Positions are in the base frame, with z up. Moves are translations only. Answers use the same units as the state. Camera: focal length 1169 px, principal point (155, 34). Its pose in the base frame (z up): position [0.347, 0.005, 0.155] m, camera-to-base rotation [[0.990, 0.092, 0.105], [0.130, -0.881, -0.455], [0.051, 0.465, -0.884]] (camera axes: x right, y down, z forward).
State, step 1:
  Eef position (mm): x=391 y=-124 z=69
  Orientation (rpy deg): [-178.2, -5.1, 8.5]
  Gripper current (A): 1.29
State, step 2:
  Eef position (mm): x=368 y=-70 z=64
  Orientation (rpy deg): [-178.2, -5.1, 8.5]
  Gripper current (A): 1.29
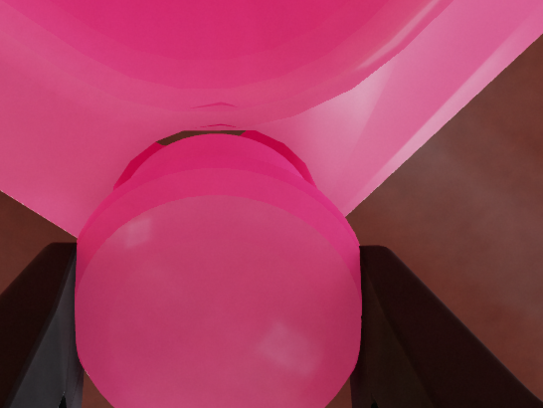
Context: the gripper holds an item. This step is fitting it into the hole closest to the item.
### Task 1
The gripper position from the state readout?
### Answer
x=368 y=-70 z=64
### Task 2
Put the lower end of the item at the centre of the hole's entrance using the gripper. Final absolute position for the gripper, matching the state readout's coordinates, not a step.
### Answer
x=368 y=-72 z=59
